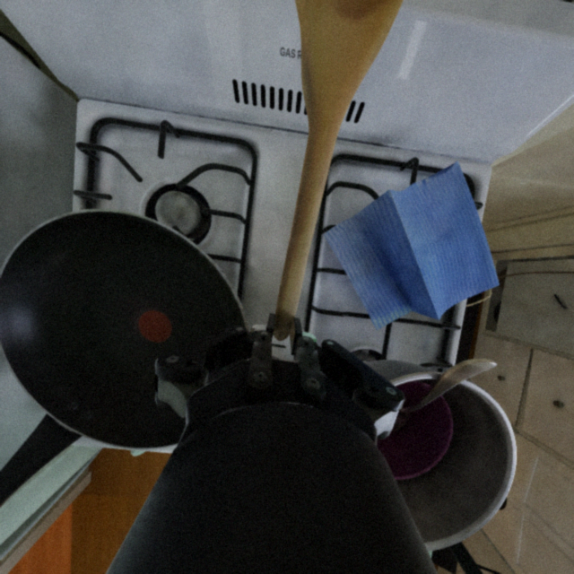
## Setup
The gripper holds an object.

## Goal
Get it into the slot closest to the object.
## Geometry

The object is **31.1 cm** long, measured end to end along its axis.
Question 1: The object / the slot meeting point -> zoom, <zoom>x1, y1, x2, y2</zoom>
<zoom>230, 270, 330, 370</zoom>
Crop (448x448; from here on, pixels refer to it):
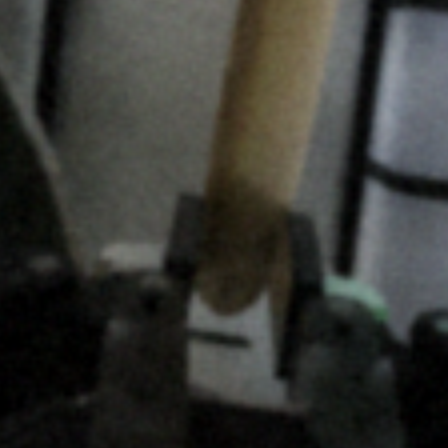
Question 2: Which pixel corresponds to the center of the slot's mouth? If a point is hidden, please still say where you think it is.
(208, 337)
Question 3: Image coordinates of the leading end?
(224, 308)
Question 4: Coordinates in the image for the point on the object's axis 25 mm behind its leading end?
(240, 224)
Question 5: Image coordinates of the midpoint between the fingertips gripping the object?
(238, 239)
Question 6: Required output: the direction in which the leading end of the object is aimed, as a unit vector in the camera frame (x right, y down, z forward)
[-0.17, 0.90, 0.41]
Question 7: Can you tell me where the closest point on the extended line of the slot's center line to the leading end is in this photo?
(213, 309)
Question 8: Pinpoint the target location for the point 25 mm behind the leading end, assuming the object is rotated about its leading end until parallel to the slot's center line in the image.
(243, 209)
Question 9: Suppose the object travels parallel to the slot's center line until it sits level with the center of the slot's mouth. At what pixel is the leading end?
(218, 335)
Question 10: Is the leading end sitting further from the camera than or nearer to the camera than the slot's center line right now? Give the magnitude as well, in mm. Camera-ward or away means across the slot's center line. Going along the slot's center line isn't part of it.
Unclear from this view: probably between 4 mm nearer and 7 mm further. I'd look again from closer, or from another side.
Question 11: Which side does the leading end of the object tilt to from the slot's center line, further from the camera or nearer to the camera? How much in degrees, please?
21 degrees further
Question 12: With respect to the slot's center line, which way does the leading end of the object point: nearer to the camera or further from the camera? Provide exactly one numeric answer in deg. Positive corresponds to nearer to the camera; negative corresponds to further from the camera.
-21
